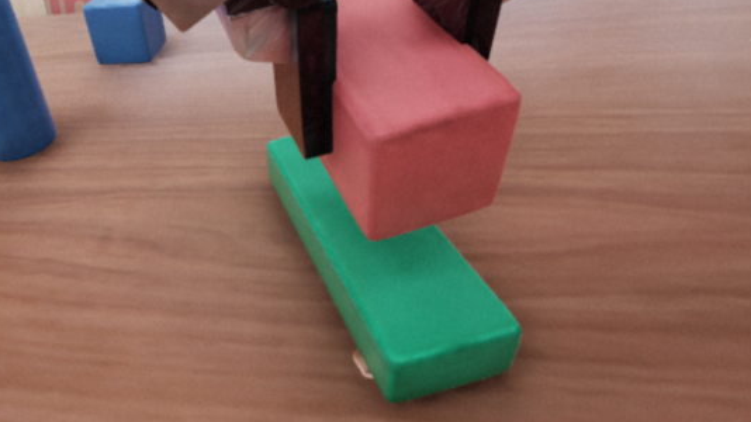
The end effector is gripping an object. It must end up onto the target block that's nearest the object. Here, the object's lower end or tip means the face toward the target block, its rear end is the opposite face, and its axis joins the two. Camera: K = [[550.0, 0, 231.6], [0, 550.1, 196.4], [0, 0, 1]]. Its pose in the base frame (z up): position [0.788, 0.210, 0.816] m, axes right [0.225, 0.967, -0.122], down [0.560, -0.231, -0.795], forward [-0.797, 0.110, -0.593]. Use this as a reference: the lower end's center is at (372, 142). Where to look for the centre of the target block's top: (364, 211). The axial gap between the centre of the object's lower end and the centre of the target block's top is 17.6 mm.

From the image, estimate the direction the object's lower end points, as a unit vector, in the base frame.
[-0.14, 0.06, -0.99]
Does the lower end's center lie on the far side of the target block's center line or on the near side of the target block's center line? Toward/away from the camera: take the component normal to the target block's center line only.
far side
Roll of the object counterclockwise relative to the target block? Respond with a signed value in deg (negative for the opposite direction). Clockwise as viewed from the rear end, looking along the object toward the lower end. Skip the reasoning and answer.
0
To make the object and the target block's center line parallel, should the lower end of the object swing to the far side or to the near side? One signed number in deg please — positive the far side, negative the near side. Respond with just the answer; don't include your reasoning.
-9
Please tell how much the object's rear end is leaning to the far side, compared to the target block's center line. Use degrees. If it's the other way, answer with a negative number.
-9
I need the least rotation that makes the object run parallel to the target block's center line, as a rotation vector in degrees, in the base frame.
[-4, -8, 0]
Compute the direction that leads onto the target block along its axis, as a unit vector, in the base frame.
[0.00, 0.00, -1.00]
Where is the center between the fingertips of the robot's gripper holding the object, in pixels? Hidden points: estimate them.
(373, 113)
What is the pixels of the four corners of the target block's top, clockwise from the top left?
(263, 140), (348, 120), (529, 328), (392, 367)
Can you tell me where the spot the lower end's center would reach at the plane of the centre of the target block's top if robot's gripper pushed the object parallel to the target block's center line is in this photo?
(370, 198)
